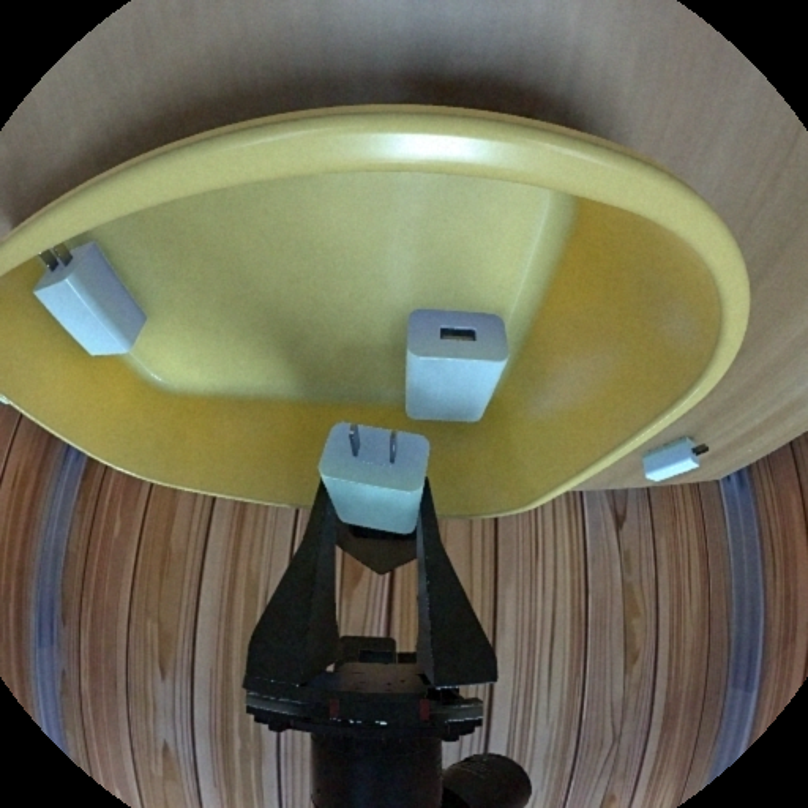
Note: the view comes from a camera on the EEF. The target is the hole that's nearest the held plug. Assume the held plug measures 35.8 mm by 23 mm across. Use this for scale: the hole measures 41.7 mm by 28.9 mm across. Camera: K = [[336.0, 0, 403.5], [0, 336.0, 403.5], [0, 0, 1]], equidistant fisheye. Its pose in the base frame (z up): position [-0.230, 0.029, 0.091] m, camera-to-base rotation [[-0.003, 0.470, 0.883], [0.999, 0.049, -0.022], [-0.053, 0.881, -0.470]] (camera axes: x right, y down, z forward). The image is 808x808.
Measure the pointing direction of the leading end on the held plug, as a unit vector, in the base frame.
[0.98, -0.01, 0.18]
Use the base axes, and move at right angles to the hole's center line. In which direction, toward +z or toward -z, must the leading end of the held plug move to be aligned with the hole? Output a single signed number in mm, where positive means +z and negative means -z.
-2.5
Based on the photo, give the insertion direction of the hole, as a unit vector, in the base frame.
[1.00, 0.00, 0.00]
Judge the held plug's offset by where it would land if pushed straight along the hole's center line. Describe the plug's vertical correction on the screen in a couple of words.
Move it up
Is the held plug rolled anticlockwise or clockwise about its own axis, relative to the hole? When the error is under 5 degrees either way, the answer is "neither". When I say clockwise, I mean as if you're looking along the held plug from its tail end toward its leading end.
clockwise
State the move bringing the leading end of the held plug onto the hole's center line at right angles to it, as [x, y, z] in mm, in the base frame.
[0.0, -0.1, -2.5]
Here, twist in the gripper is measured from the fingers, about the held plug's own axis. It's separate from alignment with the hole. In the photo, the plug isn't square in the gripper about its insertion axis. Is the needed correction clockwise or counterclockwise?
Counterclockwise
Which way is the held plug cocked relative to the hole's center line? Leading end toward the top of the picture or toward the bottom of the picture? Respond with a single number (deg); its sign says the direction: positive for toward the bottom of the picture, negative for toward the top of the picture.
10.3
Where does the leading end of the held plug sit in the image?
(379, 505)
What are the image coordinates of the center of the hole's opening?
(384, 515)
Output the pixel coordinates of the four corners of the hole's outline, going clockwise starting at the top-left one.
(352, 489), (420, 493), (419, 541), (347, 536)
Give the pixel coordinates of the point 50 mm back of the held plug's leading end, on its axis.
(374, 451)
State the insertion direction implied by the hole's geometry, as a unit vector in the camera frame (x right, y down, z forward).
[0.00, 0.47, 0.88]
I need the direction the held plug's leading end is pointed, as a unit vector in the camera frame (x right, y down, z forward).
[-0.03, 0.62, 0.78]
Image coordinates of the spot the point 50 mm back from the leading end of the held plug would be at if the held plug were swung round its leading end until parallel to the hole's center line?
(369, 476)
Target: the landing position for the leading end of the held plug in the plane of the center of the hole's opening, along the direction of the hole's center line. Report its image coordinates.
(384, 519)
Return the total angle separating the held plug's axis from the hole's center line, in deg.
10.3 degrees
